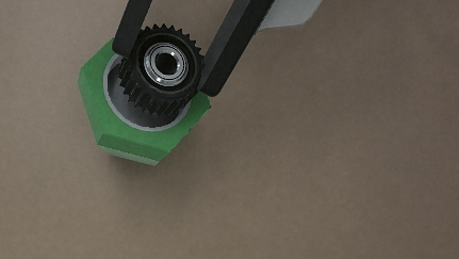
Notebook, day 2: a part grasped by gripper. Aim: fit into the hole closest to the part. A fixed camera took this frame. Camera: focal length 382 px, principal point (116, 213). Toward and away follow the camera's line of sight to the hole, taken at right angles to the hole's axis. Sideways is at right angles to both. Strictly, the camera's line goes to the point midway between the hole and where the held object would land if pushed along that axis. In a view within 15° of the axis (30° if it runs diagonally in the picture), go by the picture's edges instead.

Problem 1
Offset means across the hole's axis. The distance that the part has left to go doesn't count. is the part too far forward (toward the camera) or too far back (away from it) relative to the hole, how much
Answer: too far back, 2.7 mm
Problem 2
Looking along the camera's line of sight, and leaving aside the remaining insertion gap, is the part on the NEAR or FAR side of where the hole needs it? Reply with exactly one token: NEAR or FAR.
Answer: FAR
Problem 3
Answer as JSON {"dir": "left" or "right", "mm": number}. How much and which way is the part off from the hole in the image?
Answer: {"dir": "right", "mm": 0.9}
